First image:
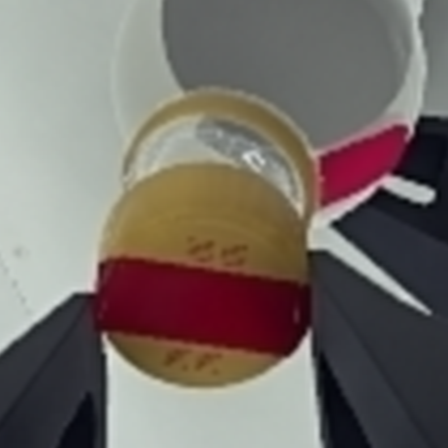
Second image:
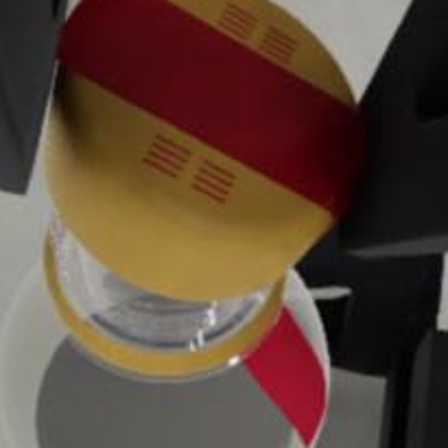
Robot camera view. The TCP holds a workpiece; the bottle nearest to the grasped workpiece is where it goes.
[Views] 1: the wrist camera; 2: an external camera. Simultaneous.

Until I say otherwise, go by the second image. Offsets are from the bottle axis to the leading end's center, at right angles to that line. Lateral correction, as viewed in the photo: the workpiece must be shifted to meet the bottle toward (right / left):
Left

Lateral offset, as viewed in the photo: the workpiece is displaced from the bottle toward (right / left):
Right

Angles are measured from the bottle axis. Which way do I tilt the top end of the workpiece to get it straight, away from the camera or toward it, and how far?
Away from the camera, 2 degrees

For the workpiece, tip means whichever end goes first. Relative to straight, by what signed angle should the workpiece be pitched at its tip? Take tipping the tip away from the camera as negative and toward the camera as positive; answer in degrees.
+2°

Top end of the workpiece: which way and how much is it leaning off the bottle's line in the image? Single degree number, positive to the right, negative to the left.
13°
